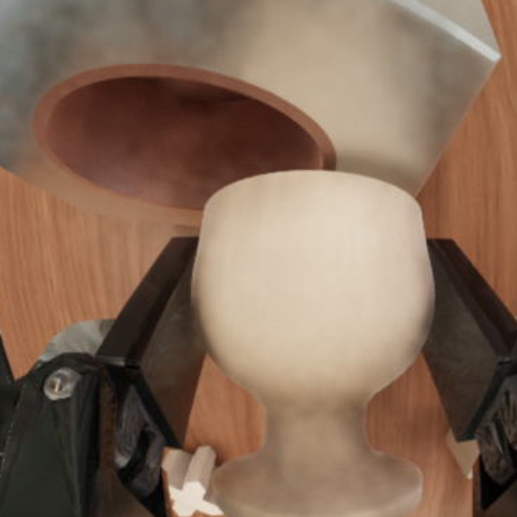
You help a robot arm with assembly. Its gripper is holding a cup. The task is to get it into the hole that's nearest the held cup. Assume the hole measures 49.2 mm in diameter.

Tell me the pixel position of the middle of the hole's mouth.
[180, 165]
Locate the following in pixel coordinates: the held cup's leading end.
[312, 222]
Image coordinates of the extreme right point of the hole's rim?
[319, 175]
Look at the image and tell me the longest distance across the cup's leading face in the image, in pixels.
217 px
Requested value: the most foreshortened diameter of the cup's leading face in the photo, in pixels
83 px
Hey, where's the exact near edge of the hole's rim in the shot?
[148, 75]
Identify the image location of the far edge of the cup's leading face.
[297, 251]
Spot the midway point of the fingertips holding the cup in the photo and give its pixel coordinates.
[311, 271]
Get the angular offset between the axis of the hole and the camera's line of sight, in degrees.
67.3°
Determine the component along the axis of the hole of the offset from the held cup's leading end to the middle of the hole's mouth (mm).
4 mm
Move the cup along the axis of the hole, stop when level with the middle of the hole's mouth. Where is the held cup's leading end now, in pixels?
[312, 202]
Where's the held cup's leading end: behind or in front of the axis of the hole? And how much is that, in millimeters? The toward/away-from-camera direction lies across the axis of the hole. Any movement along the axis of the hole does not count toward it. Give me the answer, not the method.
behind, 15 mm
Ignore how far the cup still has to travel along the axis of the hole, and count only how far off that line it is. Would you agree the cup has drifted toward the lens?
No
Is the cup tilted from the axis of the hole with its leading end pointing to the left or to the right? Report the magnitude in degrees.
right, 1.1°
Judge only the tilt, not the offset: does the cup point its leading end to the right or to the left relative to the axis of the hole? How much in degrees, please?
right, 1.1°
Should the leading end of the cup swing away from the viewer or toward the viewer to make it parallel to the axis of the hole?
toward
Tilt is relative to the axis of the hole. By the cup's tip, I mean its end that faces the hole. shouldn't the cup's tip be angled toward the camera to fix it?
yes
